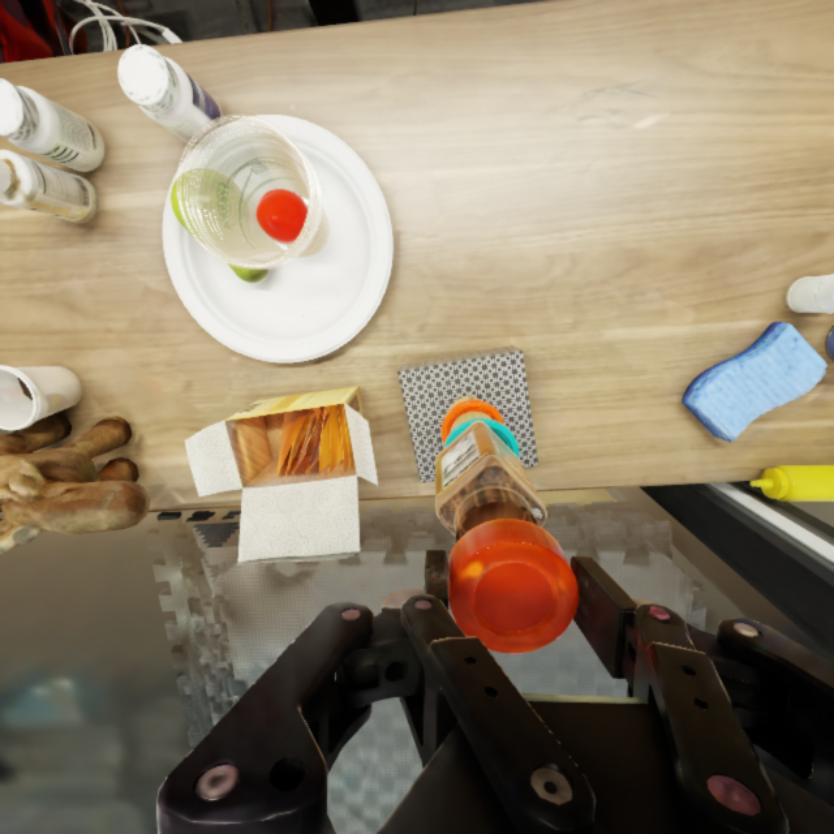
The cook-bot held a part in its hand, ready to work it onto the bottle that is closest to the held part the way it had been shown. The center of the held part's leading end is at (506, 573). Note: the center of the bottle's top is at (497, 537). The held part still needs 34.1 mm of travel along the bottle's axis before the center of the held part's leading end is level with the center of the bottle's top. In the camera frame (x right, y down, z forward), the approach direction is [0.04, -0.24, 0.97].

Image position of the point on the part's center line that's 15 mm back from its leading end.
(513, 599)
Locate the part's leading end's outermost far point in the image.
(519, 624)
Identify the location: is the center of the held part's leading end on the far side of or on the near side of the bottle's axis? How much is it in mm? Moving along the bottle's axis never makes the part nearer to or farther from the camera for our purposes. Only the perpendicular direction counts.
Near side, 4.6 mm
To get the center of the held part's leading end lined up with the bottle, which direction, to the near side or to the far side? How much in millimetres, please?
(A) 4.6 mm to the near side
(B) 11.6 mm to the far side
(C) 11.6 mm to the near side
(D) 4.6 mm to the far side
D
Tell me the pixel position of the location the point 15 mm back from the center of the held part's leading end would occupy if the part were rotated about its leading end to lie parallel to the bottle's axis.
(513, 599)
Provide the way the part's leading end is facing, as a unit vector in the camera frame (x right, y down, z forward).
[0.02, -0.23, 0.97]
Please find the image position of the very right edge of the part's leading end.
(566, 559)
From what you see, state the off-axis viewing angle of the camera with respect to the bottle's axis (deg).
30 deg
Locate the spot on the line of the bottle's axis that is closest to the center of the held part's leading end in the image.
(510, 583)
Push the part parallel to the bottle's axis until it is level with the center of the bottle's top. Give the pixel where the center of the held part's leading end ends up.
(494, 528)
